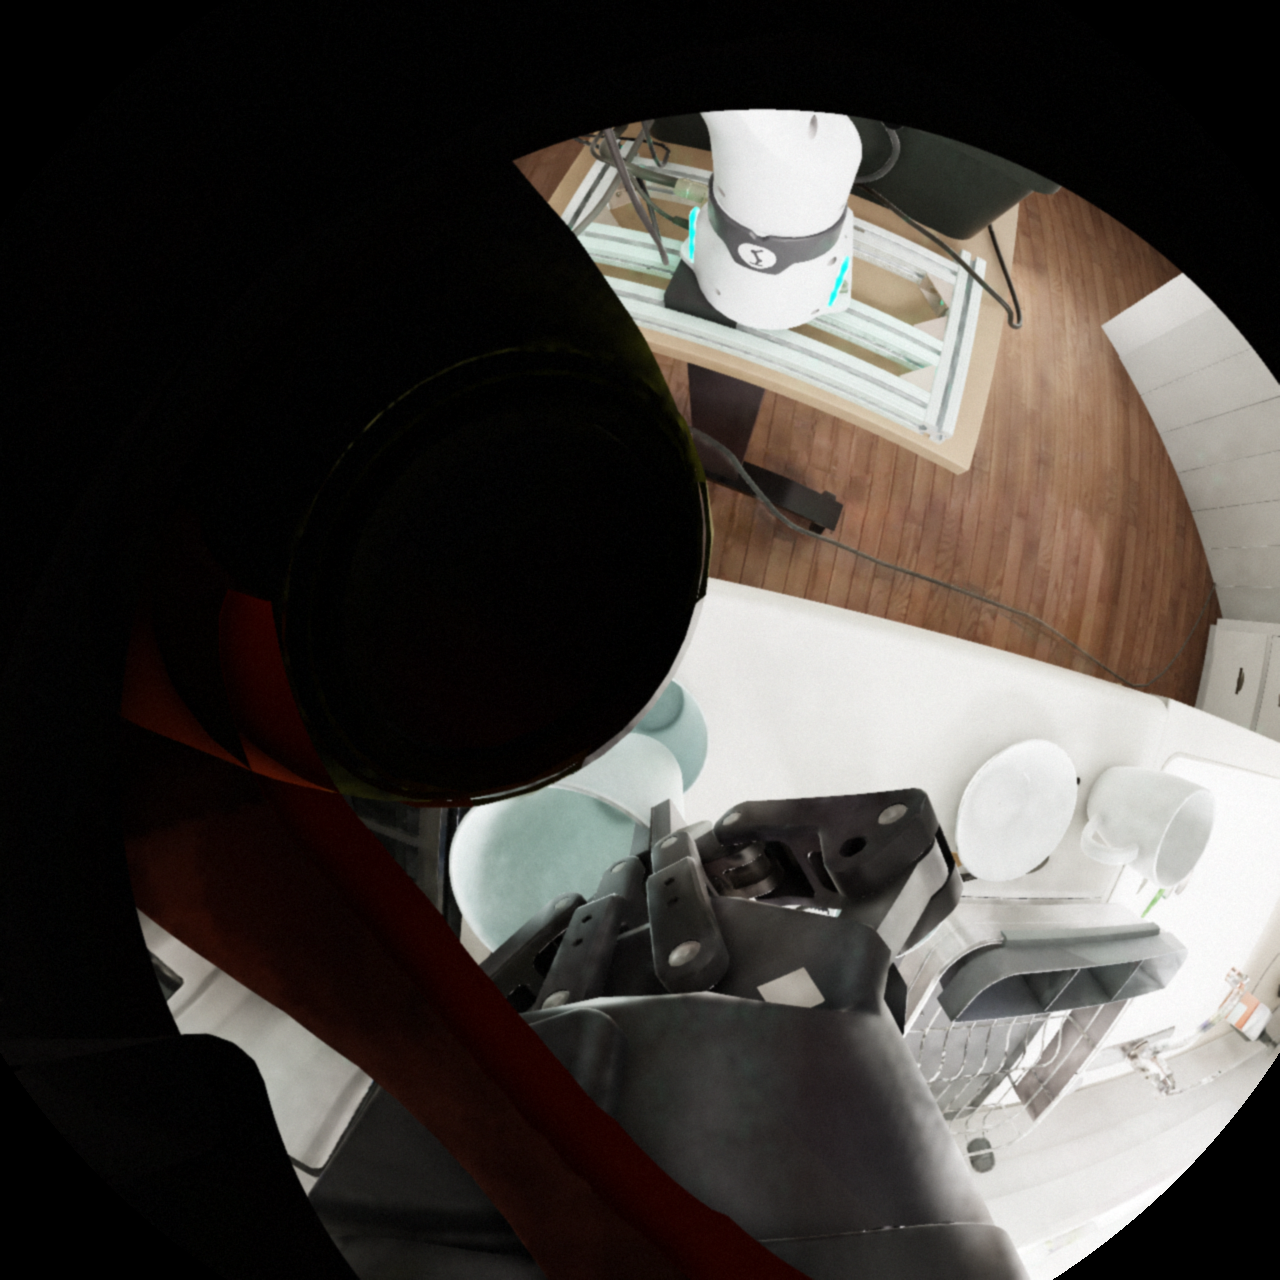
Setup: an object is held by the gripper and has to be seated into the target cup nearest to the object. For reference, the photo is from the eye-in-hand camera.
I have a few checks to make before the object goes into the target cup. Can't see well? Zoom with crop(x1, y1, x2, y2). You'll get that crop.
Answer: crop(500, 660, 850, 1010)
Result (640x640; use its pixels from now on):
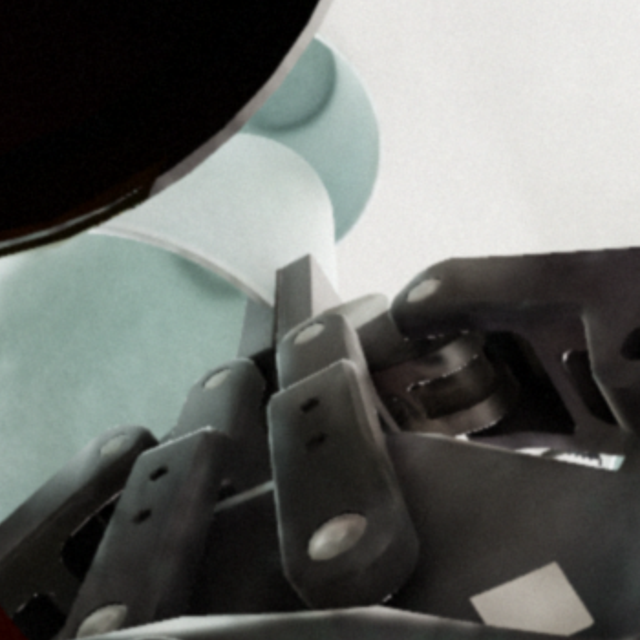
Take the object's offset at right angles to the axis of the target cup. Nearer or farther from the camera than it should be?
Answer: farther
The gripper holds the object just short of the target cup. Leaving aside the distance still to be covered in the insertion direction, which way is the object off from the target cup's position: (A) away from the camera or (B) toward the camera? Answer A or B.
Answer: A
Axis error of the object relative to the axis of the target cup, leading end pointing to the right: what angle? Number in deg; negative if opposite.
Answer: 5
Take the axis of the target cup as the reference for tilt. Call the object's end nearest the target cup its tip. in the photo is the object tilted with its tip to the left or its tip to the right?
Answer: right
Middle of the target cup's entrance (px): (242, 149)
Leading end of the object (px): (244, 217)
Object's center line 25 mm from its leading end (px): (227, 246)
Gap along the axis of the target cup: 8.0 mm
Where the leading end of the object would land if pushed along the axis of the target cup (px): (247, 209)
